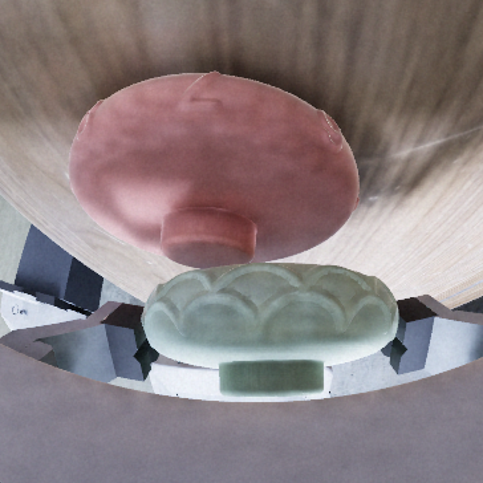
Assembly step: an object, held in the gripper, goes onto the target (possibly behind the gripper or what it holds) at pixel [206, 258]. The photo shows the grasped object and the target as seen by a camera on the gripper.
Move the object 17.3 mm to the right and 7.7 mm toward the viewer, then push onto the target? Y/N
No. That move goes the wrong way. Swing the object's rear end 8.1° away from the viewer, pivoting on its leading end. Shift the object 17.3 mm to the left and 7.7 mm toward the viewer. Then push it straight on.
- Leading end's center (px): [269, 304]
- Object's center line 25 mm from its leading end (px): [271, 390]
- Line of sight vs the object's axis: 72.2°
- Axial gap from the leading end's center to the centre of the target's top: 11.1 mm
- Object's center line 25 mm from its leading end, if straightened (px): [272, 390]
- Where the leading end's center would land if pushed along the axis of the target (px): [268, 267]
